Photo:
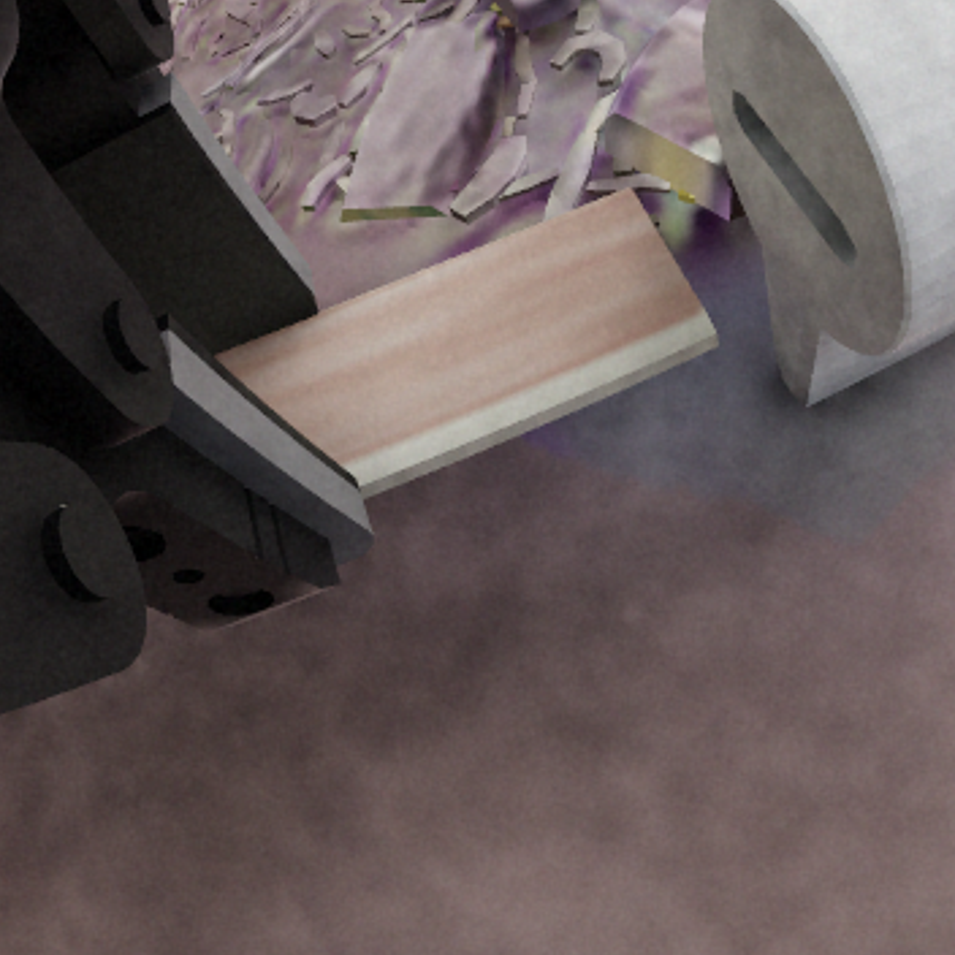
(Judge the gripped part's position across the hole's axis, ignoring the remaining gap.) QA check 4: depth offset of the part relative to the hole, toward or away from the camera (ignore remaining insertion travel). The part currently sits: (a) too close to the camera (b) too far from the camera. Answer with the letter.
b

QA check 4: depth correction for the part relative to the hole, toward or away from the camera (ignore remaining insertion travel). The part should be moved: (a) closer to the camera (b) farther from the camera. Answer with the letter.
a

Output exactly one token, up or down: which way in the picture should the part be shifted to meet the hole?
up

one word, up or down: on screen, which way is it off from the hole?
down
